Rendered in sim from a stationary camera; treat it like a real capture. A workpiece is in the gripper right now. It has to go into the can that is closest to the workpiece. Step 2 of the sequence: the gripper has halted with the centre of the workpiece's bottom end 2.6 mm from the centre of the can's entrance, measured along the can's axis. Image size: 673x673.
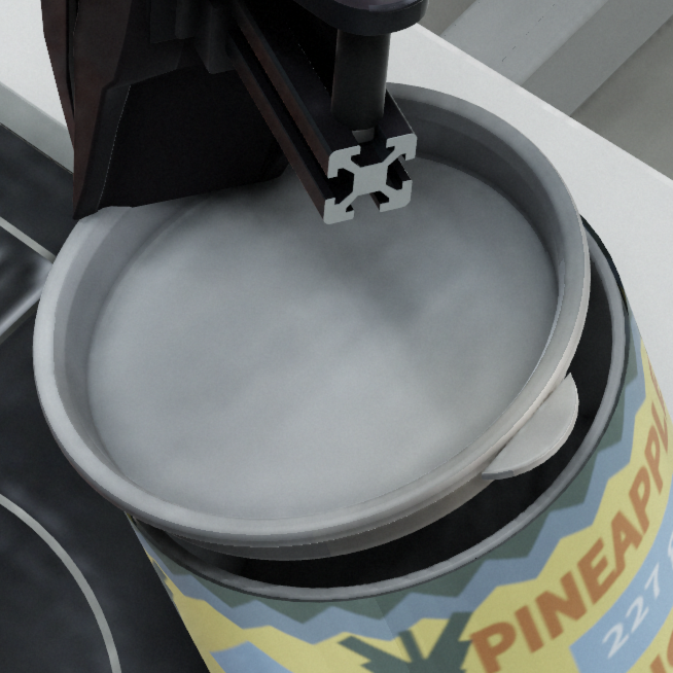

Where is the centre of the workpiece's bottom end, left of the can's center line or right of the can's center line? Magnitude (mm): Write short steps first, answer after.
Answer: Lower end at (326, 351), can at (359, 369)
Gap along the axis ≈ 2.6 mm
Pushed straight in, it lands at (332, 364)
Its miss has a component of 23.4 px left
Scale that way ≈ 8.71 px/mm
Offset = 23.4 / 8.71 = 2.7 mm
Answer: Left, 2.7 mm
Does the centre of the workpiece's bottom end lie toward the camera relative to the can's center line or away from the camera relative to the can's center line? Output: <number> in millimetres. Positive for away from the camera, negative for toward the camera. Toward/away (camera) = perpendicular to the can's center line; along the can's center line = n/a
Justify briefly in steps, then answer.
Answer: Lower end at (326, 351), can at (359, 369)
Gap along the axis ≈ 2.6 mm
Pushed straight in, it lands at (332, 364)
Its miss has a component of 15.7 px away from the camera
Scale that way ≈ 6.8 px/mm
Offset = 15.7 / 6.8 = 2.3 mm
Answer: +2.3
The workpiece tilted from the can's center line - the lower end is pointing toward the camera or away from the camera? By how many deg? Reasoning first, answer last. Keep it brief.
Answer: If it were straight, the workpiece would be seen about 39° from end-on
It's seen about 40° from end-on
Its top leans 40 - 39 = 1° away from the camera, so its lower end points toward the camera
Answer: Toward, 1 degree
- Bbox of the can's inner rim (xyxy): [115, 164, 610, 587]
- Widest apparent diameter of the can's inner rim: 513 px
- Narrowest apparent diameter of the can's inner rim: 399 px
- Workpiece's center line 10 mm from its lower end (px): (305, 299)
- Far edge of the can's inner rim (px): (279, 192)
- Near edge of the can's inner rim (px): (445, 559)
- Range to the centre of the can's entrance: 52.8 cm
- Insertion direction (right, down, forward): [0.28, 0.58, 0.76]
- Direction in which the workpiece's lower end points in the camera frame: [0.26, 0.60, 0.76]
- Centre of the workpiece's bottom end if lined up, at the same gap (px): (353, 356)
